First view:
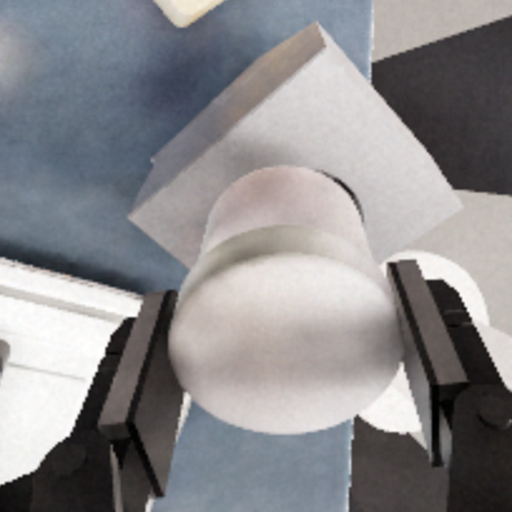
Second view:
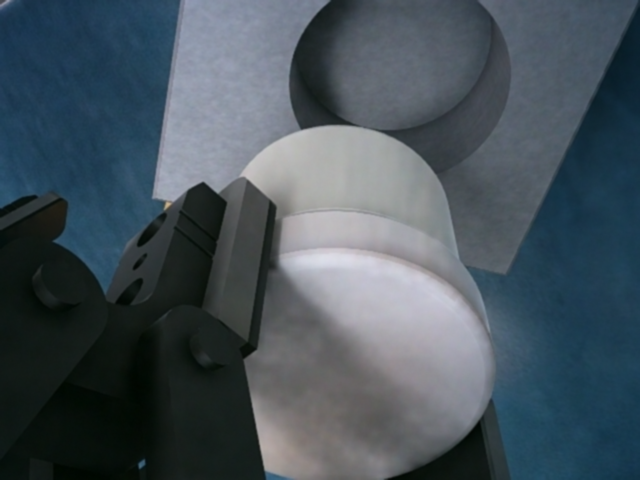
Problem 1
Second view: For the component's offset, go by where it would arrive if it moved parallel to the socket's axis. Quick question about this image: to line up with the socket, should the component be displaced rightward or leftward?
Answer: It should be displaced rightward.

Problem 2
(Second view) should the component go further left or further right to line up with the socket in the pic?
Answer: further right

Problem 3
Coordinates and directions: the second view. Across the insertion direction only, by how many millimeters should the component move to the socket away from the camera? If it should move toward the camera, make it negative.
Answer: -14.7 mm

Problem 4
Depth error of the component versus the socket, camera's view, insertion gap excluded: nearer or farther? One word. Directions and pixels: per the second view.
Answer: farther
